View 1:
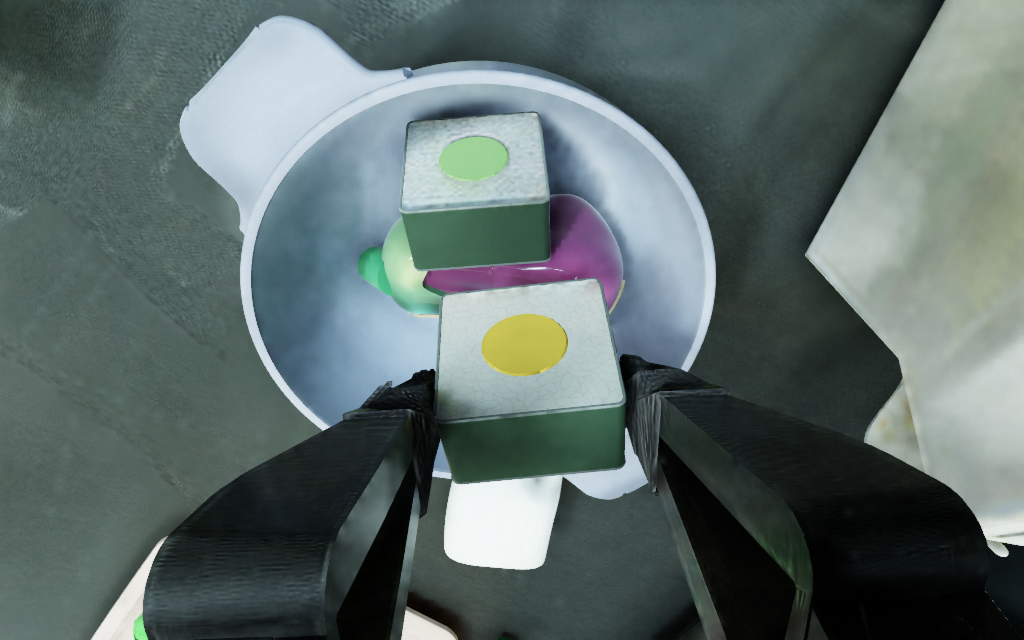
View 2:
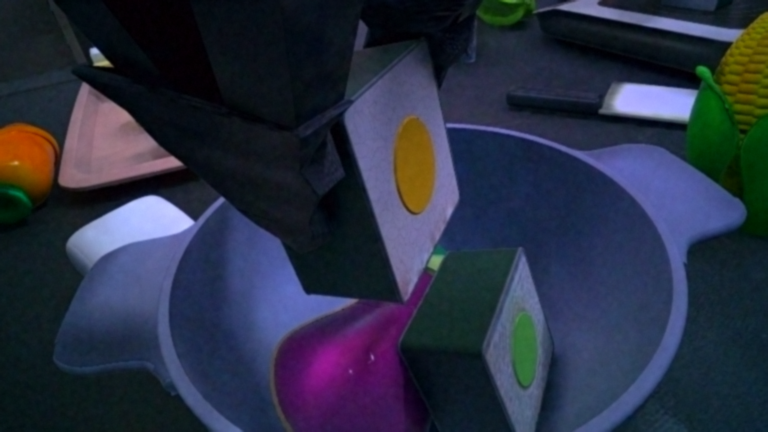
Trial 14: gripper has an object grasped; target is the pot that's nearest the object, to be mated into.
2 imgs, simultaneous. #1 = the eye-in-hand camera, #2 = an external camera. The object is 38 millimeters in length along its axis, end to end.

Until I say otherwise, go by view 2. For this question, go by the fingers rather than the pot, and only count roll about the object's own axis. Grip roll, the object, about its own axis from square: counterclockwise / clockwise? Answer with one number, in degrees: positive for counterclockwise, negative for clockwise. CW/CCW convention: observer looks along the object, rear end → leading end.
5
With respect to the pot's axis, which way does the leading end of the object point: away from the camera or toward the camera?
toward
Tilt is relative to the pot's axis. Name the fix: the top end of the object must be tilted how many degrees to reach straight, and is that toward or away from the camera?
5 degrees toward the camera
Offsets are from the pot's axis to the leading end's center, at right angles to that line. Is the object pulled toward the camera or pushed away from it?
pulled
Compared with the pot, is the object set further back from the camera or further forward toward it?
Further forward
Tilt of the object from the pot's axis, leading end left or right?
right
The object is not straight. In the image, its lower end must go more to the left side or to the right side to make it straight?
left
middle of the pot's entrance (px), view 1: [482, 313]
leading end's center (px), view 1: [524, 318]
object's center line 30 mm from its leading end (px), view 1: [532, 416]
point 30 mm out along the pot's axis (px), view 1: [482, 388]
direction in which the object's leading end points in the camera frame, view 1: [-0.04, -0.68, 0.73]
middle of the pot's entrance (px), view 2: [407, 234]
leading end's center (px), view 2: [390, 244]
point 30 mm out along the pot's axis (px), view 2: [397, 119]
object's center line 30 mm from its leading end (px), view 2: [350, 116]
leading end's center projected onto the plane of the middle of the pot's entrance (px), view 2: [393, 262]
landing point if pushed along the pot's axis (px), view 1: [523, 307]
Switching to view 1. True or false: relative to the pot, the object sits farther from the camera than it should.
False
